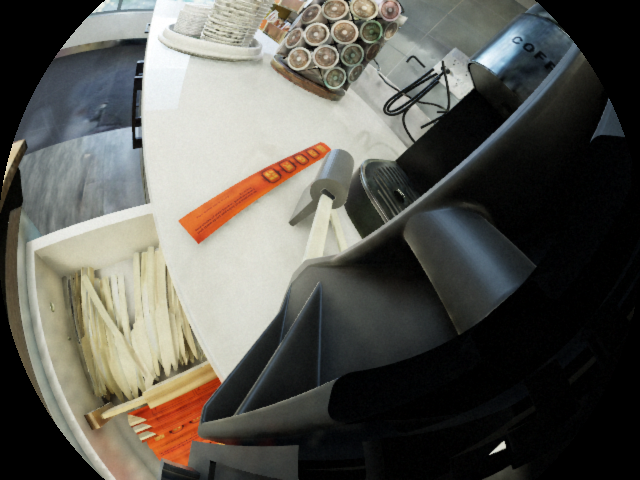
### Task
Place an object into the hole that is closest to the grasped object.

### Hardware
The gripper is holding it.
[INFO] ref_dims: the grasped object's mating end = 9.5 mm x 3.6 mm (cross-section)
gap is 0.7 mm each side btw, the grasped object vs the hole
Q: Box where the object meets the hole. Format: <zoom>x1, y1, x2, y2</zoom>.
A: <zoom>280, 160, 380, 260</zoom>
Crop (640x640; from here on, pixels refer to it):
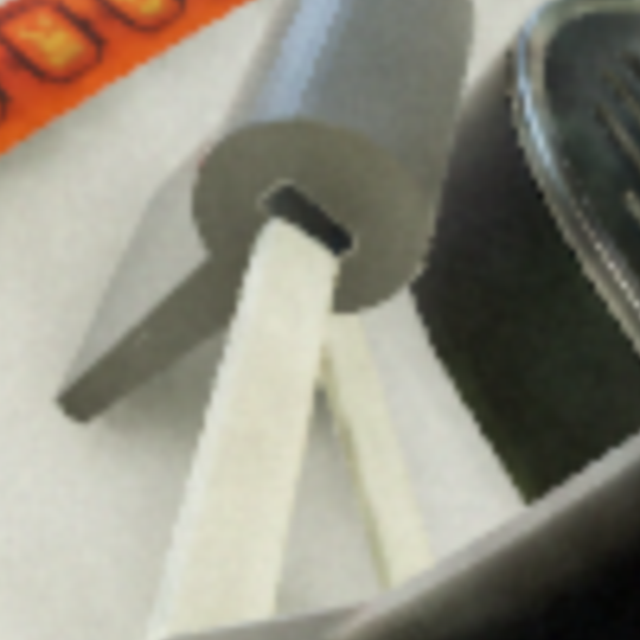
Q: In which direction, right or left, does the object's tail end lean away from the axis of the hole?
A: right
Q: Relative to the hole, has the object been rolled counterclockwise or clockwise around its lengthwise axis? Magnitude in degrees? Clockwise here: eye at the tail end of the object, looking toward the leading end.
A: 7° counterclockwise
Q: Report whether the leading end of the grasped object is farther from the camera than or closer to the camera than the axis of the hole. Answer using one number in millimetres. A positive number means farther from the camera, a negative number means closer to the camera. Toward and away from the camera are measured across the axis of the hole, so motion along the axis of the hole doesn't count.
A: 0
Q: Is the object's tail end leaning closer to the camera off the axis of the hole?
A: yes
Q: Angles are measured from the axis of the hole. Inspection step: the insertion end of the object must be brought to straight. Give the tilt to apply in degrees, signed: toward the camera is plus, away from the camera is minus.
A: 5°
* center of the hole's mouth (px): [308, 222]
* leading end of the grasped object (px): [300, 241]
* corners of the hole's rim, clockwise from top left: [258, 204], [287, 179], [359, 241], [329, 264]
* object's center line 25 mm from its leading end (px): [267, 383]
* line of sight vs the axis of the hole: 38°
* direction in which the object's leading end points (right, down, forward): [0.15, -0.69, 0.70]
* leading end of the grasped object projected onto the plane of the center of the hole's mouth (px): [307, 221]
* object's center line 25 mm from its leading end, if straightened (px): [249, 393]
